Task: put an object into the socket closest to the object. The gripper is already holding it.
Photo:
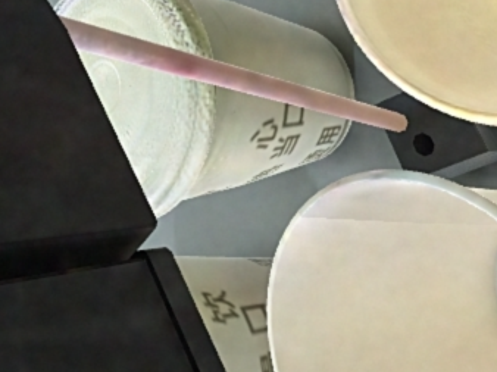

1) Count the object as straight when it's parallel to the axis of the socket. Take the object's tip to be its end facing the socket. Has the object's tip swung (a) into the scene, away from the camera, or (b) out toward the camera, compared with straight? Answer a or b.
a
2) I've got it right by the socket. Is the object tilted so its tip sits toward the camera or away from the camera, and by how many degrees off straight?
Tip away from the camera, 6°
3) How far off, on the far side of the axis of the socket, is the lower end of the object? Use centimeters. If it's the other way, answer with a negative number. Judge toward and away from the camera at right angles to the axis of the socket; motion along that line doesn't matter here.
0.12
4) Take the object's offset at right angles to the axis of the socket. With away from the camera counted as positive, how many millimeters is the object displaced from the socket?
1.2 mm
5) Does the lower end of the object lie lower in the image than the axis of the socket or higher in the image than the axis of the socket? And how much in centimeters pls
0.67 cm higher
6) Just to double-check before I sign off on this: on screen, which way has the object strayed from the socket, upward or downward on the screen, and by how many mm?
Upward, 6.7 mm
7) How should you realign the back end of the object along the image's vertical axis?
Tilt it down
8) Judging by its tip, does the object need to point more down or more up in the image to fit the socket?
up
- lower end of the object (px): (399, 122)
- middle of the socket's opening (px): (423, 144)
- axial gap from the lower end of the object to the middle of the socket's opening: 1.00 cm
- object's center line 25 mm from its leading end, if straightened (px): (352, 123)
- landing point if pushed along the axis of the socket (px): (416, 122)
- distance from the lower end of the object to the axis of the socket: 0.68 cm
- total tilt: 9 degrees
